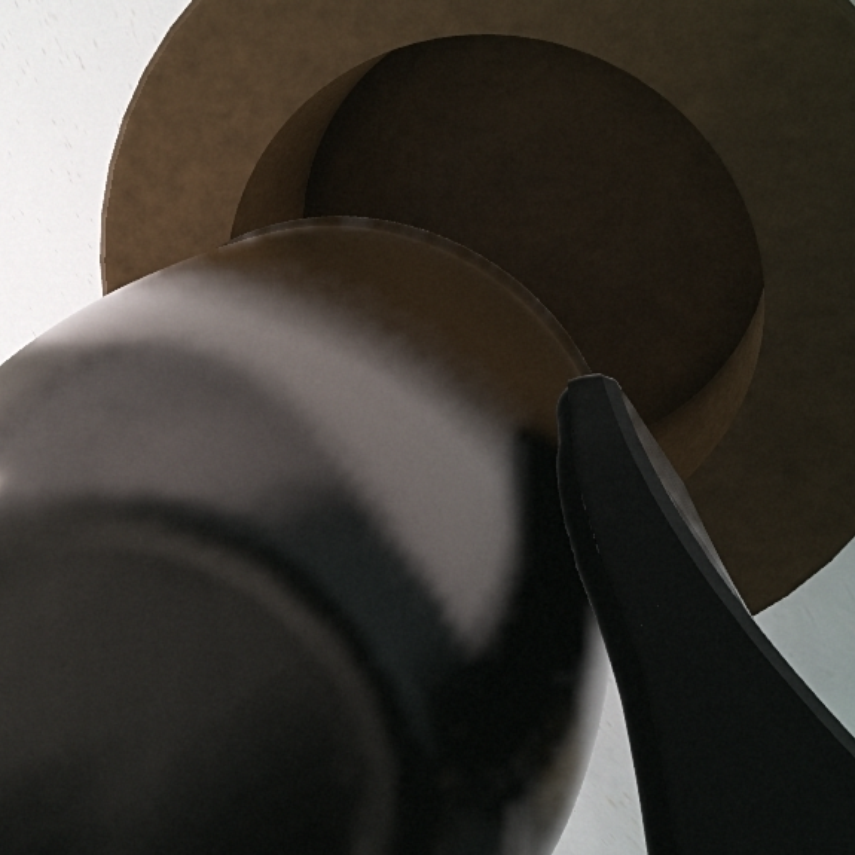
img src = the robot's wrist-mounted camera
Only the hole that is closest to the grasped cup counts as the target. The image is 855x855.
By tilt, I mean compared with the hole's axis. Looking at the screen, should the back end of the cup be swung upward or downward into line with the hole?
downward
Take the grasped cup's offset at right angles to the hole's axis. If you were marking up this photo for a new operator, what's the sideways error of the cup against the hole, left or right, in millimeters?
Left, 11 mm
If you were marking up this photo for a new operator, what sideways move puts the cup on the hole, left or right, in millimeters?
Right, 11 mm
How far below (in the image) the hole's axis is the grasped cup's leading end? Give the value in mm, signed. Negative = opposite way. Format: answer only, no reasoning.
+17
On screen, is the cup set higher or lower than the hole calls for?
lower
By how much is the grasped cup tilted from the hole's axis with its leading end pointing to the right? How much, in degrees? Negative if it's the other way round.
-3
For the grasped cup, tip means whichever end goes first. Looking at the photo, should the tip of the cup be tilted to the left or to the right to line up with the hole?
To the right.
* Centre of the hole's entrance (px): [473, 309]
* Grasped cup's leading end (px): [346, 472]
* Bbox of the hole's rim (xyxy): [226, 34, 763, 545]
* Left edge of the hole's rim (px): [226, 276]
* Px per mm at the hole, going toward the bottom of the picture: 6.7
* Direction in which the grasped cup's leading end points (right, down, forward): [0.36, -0.32, 0.88]
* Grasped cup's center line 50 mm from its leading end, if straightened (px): [207, 666]
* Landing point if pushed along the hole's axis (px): [392, 409]
